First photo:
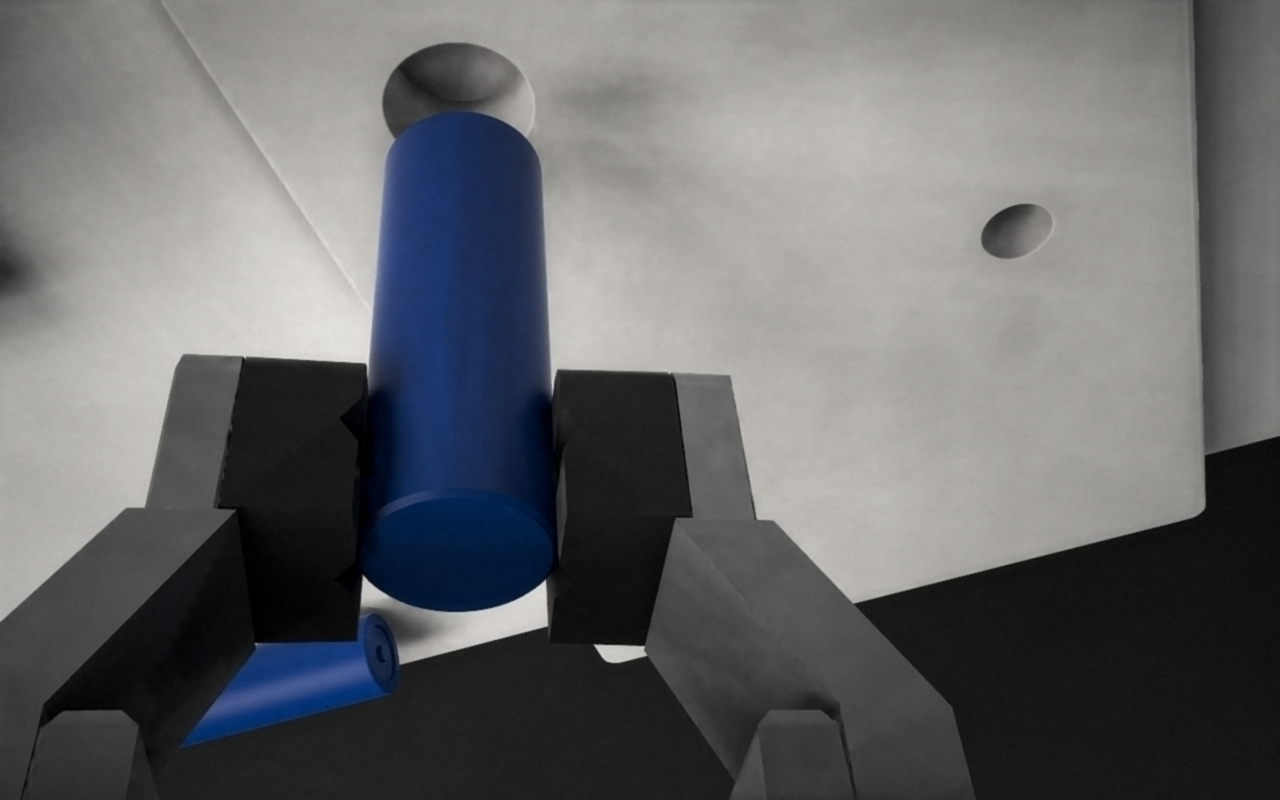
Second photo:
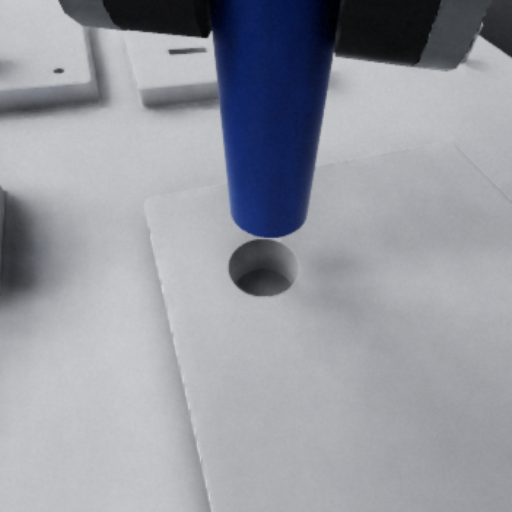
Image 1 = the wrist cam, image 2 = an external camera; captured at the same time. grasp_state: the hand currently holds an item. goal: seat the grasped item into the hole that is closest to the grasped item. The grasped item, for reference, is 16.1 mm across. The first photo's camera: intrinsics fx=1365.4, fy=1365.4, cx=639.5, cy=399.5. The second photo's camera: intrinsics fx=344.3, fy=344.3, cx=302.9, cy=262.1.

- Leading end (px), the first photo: (463, 173)
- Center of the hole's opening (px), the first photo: (459, 108)
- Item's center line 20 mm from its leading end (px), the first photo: (461, 306)
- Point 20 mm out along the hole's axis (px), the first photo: (458, 222)
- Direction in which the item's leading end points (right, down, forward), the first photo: [-0.08, -0.73, 0.68]
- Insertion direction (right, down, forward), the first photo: [-0.09, -0.73, 0.68]
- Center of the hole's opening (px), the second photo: (264, 266)
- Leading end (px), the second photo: (269, 209)
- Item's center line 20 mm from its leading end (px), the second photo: (272, 123)
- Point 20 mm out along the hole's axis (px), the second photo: (266, 207)
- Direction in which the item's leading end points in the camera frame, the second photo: [-0.10, 0.58, 0.81]
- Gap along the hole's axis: 16.1 mm
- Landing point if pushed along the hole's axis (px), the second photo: (267, 255)
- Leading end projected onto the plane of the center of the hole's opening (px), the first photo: (463, 84)

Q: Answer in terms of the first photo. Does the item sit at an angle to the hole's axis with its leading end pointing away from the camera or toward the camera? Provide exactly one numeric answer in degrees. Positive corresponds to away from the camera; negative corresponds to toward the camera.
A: 0.0

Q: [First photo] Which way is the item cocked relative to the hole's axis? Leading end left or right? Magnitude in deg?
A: 0.5° right

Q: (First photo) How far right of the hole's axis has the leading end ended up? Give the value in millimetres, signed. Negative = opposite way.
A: 0.5

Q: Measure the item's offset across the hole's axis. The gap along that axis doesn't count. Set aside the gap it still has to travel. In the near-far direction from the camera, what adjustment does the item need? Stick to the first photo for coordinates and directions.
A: Move it farther from the camera.

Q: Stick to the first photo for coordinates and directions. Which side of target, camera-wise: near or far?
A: Near.
